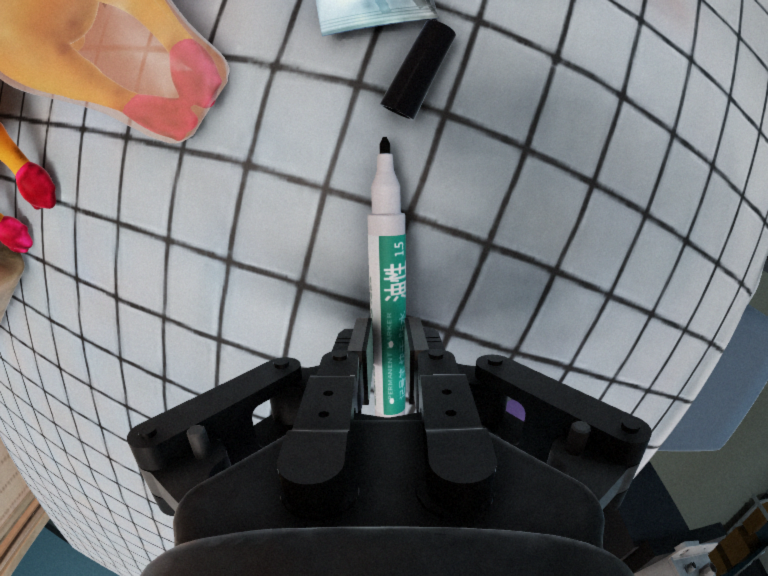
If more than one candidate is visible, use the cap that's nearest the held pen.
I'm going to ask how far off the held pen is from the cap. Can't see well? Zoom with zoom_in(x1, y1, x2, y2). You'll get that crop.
zoom_in(320, 70, 450, 200)
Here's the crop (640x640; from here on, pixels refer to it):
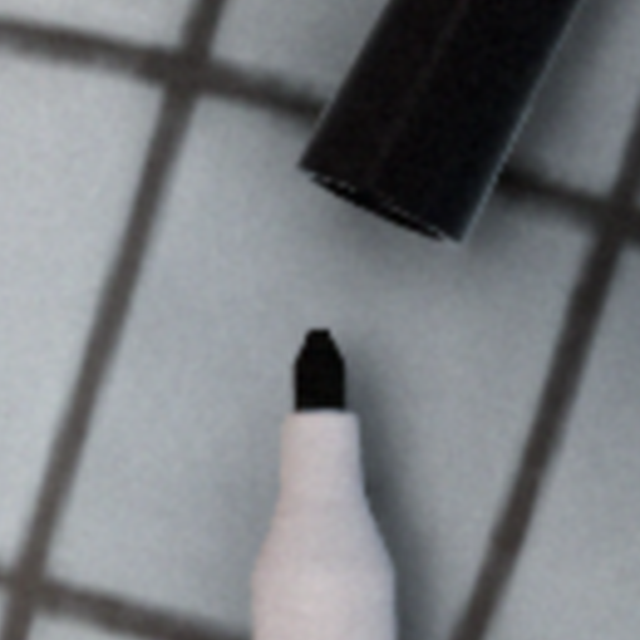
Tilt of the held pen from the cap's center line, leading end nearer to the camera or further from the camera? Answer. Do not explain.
Further
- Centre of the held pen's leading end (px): (318,329)
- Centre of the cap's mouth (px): (377,208)
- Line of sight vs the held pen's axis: 82°
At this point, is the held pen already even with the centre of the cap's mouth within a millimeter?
No
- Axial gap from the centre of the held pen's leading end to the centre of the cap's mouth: 11.2 mm
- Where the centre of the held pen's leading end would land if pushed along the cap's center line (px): (378,208)
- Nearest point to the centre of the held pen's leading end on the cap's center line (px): (317,328)
